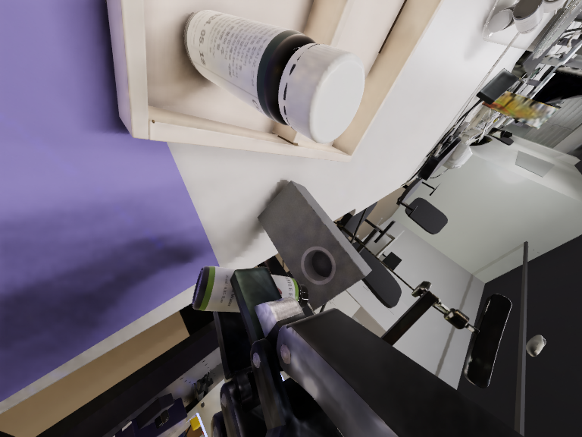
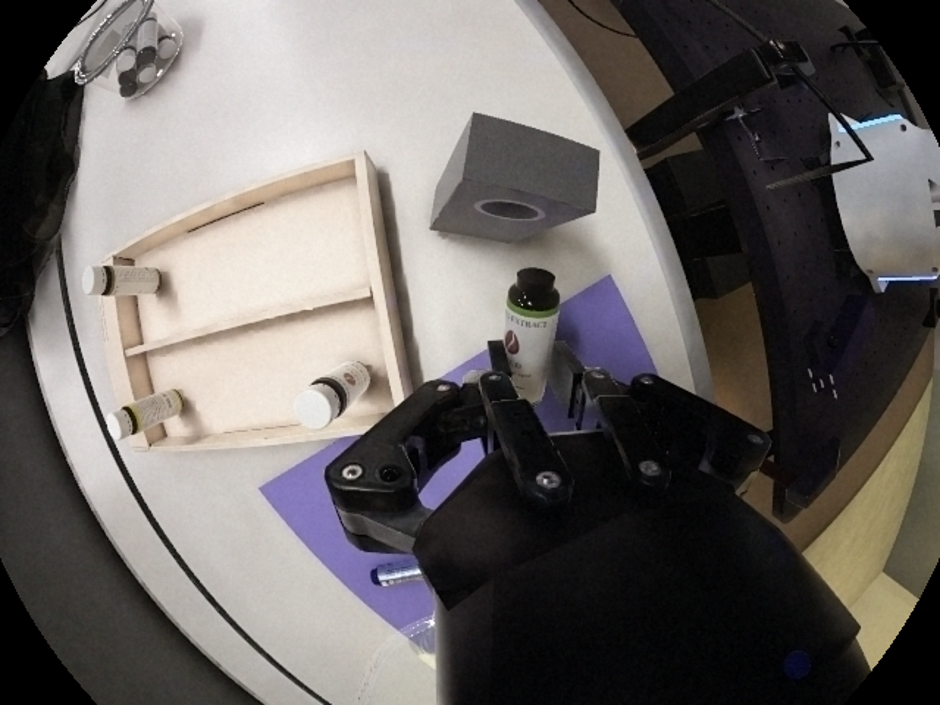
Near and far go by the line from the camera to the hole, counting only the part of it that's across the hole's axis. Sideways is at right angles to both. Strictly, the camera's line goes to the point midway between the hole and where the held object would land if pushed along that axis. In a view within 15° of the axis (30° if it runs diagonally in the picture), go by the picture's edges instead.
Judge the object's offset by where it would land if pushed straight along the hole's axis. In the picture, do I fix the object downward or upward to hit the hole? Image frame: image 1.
Fix it upward in the picture.

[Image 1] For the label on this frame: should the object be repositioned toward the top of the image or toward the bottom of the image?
Top

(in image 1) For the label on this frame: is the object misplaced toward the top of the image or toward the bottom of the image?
Bottom

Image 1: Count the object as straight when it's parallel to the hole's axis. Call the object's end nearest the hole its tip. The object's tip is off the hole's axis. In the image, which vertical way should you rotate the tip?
Up

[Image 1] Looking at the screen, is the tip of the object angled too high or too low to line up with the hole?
Too low

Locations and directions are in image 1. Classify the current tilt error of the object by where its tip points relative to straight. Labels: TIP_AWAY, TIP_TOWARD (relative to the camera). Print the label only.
TIP_TOWARD
